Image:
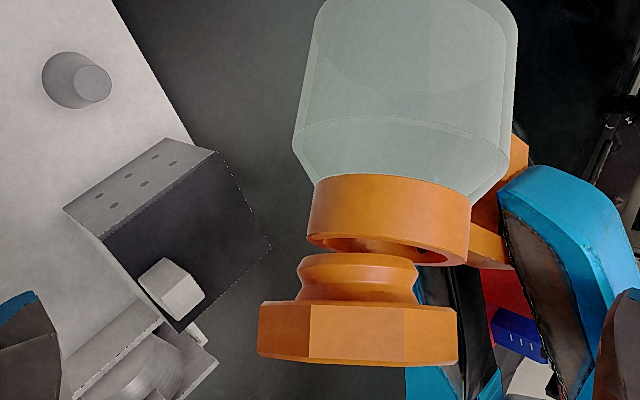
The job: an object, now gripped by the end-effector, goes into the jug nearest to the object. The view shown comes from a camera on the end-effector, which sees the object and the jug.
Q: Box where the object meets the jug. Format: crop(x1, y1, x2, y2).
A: crop(120, 100, 420, 400)
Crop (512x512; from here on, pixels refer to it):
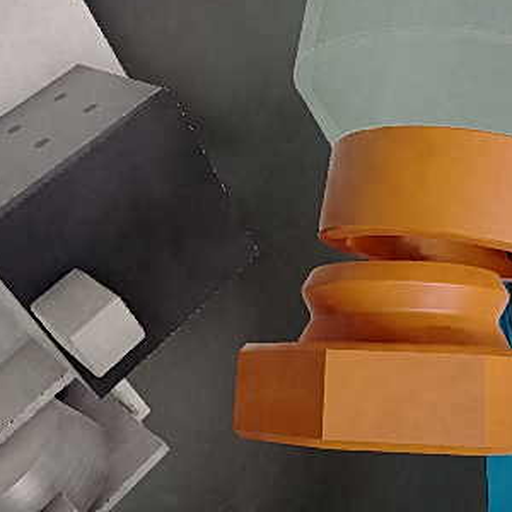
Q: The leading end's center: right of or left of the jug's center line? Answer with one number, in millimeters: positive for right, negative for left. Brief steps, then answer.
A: Leading end at (404, 275), jug at (450, 258)
Gap along the axis ≈ 3.6 mm
Pushed straight in, it lands at (407, 251)
Its miss has a component of 43.1 px left
Scale that way ≈ 6.81 px/mm
Offset = 43.1 / 6.81 = 6.3 mm
Answer: -6.3
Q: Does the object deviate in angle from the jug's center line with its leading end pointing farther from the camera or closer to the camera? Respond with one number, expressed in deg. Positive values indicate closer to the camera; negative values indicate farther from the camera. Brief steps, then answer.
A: If it were straight, the object would be seen about 83° from end-on
It's seen about 82° from end-on
Its back end leans 83 - 82 = 1° closer to the camera, so its leading end points farther from the camera
Answer: -1
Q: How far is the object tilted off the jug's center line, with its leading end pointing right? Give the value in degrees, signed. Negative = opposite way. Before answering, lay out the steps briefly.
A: Leading end at (404, 275)
20 mm back along its center line: (402, 418)
If it were straight, that would be at (384, 415)
The difference has a component of 18.1 px right
At about 7.16 px/mm, that's 18.1 / 7.16 = 2.5 mm
Its back end leans asin(2.5 / 20) = 7° that way, so its leading end points left
Answer: -7
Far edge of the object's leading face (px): (405, 287)
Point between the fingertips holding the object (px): (398, 404)
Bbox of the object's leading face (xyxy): [306, 259, 504, 288]
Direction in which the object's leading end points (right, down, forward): [0.04, -0.96, 0.27]
